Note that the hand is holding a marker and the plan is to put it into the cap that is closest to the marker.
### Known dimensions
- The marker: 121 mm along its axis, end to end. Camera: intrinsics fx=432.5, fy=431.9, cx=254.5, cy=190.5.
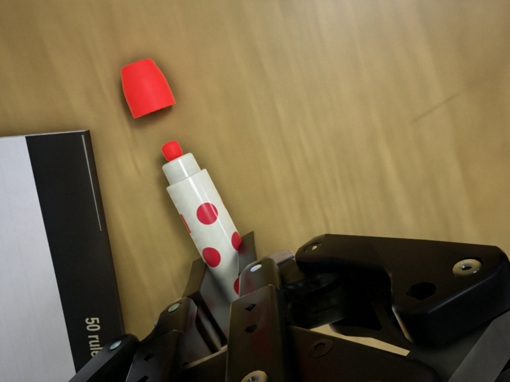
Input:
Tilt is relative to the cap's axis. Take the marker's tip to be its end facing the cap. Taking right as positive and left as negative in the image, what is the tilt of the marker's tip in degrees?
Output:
-5°
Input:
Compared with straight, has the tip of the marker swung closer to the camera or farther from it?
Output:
farther
